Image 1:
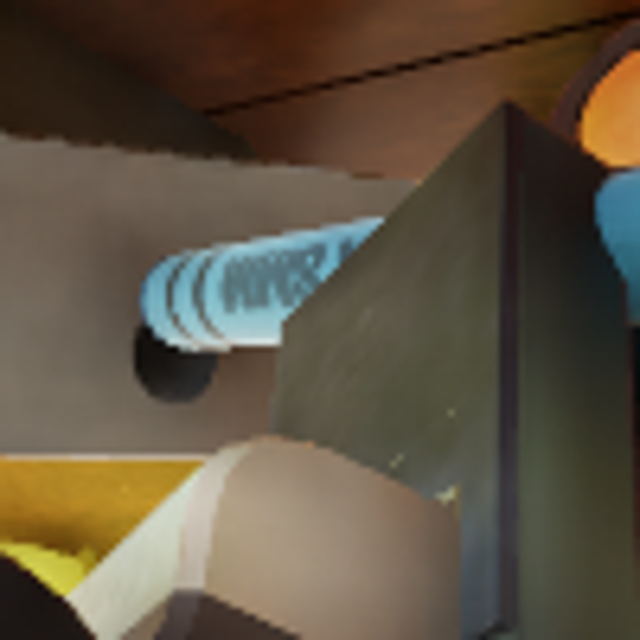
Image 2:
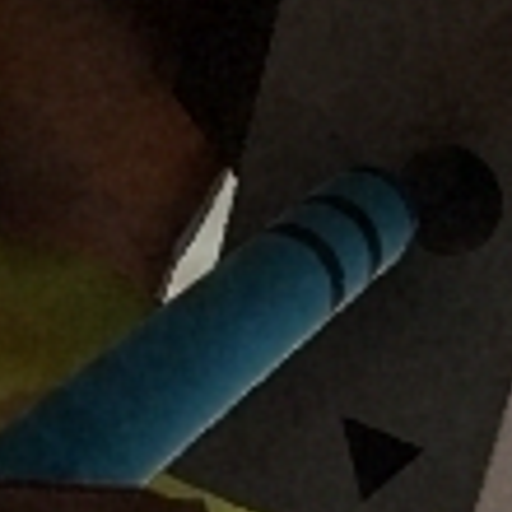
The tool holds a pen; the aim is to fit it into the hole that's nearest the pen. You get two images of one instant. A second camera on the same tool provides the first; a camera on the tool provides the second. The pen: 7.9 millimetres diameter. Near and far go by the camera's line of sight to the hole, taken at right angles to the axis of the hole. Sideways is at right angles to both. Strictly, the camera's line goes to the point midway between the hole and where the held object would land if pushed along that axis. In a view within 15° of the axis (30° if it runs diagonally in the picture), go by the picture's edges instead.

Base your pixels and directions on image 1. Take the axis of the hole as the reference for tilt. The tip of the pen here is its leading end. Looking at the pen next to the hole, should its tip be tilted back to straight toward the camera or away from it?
Its tip should be tilted back toward the camera.

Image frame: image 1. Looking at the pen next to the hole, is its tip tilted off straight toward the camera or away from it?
Its tip is tilted off away from the camera.

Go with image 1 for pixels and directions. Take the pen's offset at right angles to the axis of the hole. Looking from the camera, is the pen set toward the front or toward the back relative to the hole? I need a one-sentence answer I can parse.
It is set toward the front.

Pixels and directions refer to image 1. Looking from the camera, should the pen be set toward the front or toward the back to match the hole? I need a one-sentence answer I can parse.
It should be set toward the back.

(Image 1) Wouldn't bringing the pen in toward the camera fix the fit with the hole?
No

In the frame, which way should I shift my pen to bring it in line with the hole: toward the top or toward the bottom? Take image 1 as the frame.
bottom

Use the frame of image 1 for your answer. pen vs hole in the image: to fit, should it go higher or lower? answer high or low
low
